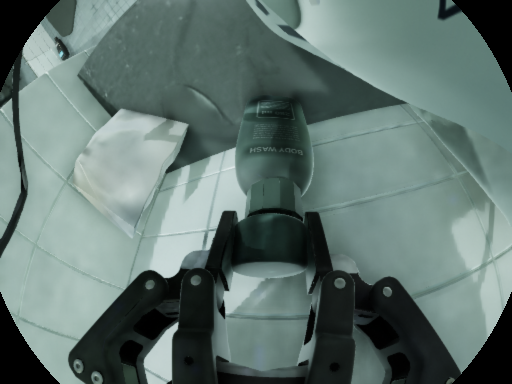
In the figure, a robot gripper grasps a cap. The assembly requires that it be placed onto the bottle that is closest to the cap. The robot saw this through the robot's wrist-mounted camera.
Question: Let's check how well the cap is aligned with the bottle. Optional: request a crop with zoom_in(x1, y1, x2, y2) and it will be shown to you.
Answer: zoom_in(180, 170, 320, 310)
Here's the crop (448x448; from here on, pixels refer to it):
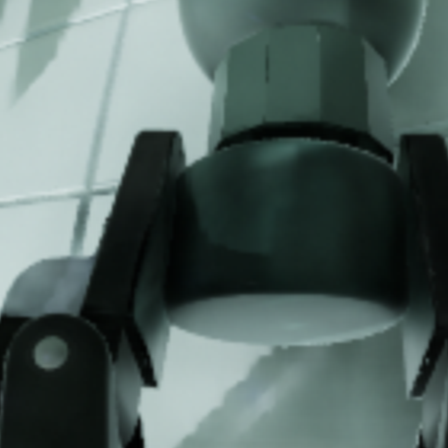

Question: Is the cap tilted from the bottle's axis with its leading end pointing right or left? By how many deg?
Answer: 0°

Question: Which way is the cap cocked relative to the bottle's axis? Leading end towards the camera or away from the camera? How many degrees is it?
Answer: 1° away

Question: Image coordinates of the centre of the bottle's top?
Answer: [300, 171]

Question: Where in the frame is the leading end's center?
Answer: [290, 188]

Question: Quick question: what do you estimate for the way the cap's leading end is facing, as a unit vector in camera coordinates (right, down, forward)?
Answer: [0.06, -0.79, 0.62]

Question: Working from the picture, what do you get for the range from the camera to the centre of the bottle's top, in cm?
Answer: 10.6 cm

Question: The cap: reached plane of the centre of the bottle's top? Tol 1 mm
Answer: No

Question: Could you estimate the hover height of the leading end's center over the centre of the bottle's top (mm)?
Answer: 4

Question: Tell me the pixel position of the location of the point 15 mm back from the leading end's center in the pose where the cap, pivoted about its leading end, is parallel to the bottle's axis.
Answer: [289, 273]
